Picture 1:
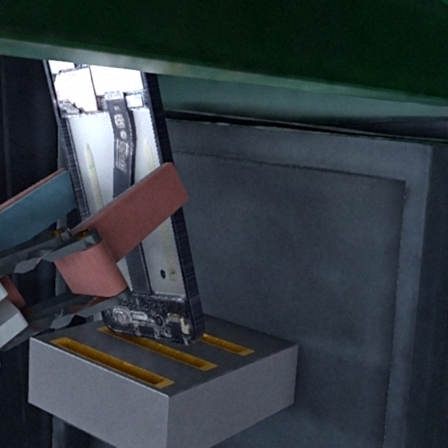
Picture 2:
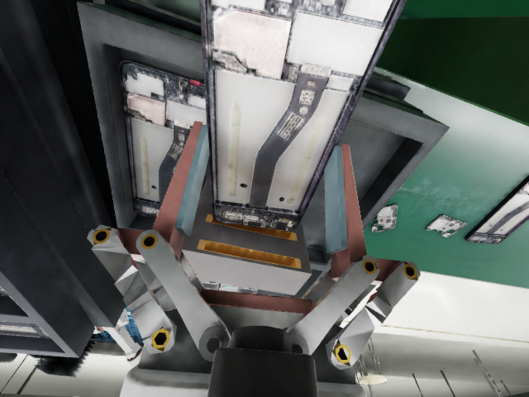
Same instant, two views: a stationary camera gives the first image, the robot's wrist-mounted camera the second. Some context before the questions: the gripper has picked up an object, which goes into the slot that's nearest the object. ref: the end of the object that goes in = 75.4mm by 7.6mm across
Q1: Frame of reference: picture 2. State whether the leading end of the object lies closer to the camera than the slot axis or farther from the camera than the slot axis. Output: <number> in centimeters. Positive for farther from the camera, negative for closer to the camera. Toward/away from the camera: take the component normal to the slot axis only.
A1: 0.0
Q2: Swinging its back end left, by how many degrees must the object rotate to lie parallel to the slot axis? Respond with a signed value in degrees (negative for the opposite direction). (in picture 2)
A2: -6
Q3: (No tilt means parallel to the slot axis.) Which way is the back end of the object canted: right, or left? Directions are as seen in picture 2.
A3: It's canted left.
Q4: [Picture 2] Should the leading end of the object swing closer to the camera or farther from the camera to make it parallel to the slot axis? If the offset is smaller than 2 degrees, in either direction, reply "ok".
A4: Closer
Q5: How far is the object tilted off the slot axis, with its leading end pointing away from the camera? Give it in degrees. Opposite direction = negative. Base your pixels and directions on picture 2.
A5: 12
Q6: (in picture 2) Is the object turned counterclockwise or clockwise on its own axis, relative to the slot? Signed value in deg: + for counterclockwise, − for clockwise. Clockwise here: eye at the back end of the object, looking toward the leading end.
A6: 0
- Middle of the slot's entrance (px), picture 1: (153, 346)
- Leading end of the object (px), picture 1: (154, 336)
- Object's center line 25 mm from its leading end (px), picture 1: (145, 293)
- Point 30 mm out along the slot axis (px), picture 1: (156, 293)
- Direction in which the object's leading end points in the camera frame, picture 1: [0.13, 0.97, 0.22]
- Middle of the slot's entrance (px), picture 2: (253, 227)
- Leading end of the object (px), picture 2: (255, 223)
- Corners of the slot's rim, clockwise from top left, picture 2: (212, 215), (291, 232), (292, 239), (211, 222)
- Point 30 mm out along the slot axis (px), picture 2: (263, 204)
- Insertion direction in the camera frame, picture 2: [-0.30, 0.74, 0.60]
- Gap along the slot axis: 0.6 cm
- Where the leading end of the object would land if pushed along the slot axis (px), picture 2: (253, 227)
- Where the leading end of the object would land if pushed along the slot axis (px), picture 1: (153, 346)
